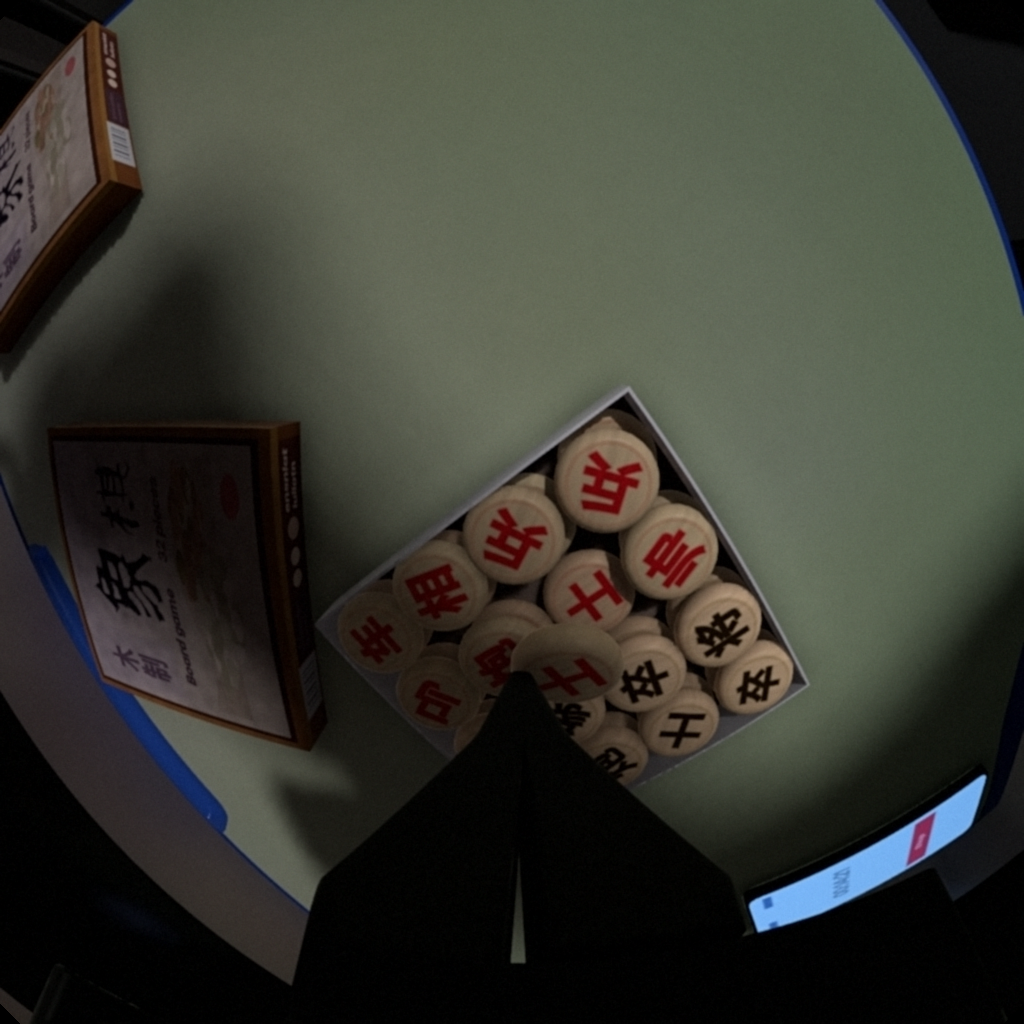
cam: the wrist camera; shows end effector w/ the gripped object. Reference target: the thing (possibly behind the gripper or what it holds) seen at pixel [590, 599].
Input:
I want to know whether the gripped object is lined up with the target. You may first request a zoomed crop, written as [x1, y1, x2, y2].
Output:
[440, 510, 670, 740]
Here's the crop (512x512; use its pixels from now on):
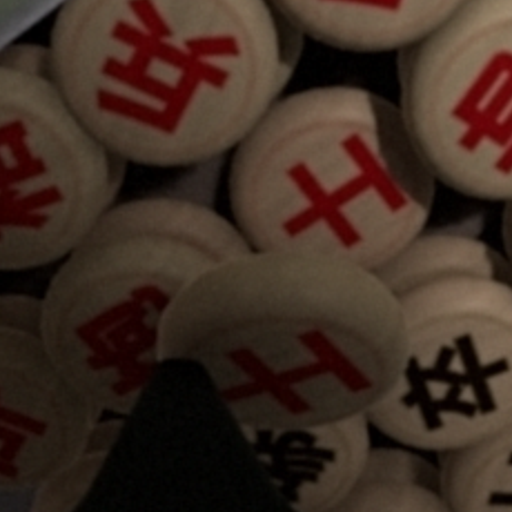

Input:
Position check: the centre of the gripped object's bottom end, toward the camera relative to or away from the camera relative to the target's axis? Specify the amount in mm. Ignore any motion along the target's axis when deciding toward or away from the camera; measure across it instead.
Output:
1.6 mm away

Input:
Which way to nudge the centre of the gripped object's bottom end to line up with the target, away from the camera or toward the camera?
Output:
Toward

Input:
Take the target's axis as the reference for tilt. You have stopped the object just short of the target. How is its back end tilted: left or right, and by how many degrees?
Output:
Left, 4°

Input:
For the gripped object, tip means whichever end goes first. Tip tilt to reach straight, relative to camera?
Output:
21° away from the camera.

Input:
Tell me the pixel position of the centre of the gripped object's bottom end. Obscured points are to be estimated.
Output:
[284, 316]

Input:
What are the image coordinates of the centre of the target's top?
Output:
[334, 199]

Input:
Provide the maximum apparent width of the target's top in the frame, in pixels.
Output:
195

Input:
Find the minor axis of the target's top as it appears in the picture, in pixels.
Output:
170

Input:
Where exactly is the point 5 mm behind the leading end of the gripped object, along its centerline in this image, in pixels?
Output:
[283, 354]

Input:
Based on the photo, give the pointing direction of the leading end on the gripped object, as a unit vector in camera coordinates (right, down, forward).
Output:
[0.09, -0.61, 0.79]

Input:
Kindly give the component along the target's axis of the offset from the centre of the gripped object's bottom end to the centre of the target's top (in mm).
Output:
23.9

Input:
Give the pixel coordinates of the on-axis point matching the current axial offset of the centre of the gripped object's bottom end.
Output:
[349, 296]

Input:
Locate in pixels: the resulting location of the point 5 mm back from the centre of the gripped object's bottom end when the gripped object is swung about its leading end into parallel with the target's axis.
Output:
[285, 342]

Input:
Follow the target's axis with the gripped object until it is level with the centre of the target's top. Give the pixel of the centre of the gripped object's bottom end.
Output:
[279, 216]
